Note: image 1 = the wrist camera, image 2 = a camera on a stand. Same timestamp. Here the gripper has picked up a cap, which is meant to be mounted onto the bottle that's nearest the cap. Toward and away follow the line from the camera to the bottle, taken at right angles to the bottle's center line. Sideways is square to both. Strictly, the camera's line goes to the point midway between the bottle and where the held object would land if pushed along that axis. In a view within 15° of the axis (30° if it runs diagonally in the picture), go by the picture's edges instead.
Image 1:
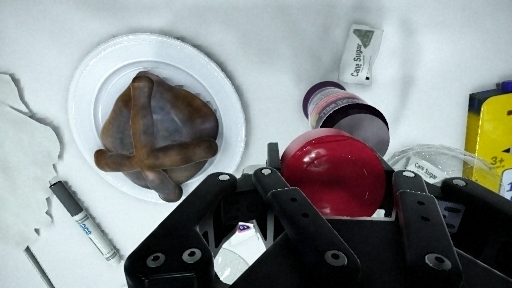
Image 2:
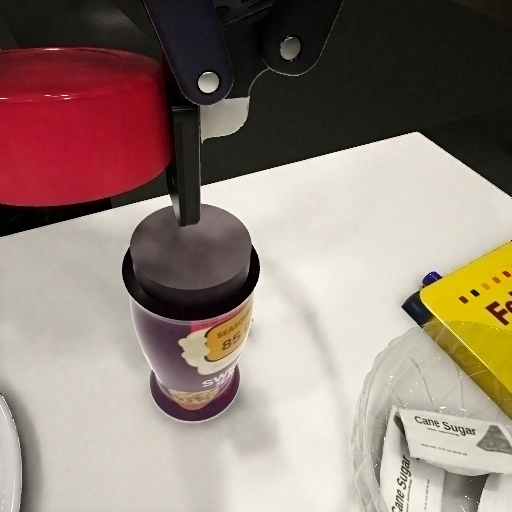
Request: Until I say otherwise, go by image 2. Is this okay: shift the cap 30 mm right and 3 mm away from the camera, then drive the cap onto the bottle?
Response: Not yet. Swing the cap's rear end 11° toward the camera, pivoting on its leading end. Then make that move, and slide it straight on.
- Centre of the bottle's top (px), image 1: [357, 143]
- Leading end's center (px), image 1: [323, 172]
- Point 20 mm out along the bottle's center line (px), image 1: [367, 156]
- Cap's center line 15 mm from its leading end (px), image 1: [329, 182]
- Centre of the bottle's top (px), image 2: [192, 241]
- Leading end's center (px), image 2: [72, 158]
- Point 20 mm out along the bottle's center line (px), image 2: [190, 197]
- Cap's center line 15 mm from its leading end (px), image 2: [57, 96]
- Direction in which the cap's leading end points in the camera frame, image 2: [-0.04, 0.80, 0.60]
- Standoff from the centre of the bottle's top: 39 mm
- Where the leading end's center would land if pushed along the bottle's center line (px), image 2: [101, 260]
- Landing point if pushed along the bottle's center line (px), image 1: [312, 144]
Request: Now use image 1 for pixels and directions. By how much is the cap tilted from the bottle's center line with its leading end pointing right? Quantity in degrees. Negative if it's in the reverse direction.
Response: -6
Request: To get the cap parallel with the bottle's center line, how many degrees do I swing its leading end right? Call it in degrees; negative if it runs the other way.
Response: 6
